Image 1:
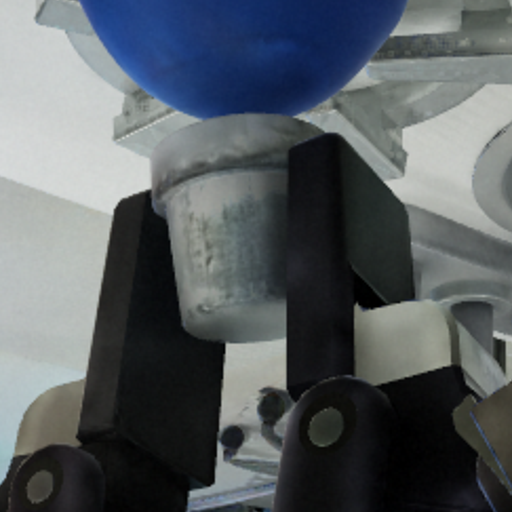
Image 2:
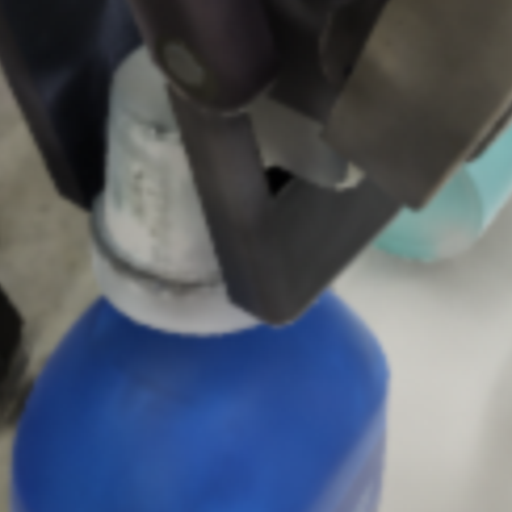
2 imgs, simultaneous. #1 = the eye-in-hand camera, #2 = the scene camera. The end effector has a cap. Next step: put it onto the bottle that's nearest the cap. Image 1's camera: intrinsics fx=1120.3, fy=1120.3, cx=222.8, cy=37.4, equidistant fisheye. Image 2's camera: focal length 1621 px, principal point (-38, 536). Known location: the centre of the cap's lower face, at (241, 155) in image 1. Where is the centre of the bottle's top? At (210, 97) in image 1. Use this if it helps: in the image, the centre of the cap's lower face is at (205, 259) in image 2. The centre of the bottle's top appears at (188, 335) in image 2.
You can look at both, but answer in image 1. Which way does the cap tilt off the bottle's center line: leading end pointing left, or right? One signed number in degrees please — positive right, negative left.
-9
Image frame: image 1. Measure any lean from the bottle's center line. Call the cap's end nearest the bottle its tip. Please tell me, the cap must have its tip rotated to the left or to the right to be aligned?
To the right.
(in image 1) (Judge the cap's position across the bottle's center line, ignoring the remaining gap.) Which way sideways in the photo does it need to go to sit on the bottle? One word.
left
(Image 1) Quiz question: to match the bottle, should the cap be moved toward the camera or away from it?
Toward it
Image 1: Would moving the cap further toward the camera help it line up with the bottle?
Yes
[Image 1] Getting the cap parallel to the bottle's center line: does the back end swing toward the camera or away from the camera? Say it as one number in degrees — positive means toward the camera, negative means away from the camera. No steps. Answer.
0
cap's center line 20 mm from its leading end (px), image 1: (253, 292)
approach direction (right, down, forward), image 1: [0.08, -0.84, 0.53]
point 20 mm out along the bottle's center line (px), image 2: (190, 220)
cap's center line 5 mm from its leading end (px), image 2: (204, 225)
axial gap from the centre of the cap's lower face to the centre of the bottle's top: 7.0 mm
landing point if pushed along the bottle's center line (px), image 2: (203, 298)
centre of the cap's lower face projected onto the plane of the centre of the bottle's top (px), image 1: (245, 110)
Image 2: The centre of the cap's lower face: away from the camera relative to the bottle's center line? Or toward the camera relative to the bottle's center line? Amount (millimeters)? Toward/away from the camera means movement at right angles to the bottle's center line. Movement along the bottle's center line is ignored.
away, 5.6 mm
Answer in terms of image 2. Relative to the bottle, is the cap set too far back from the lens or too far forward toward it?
Too far back from the lens, 5.6 mm.
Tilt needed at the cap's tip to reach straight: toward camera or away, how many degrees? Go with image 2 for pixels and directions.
Away, 9°
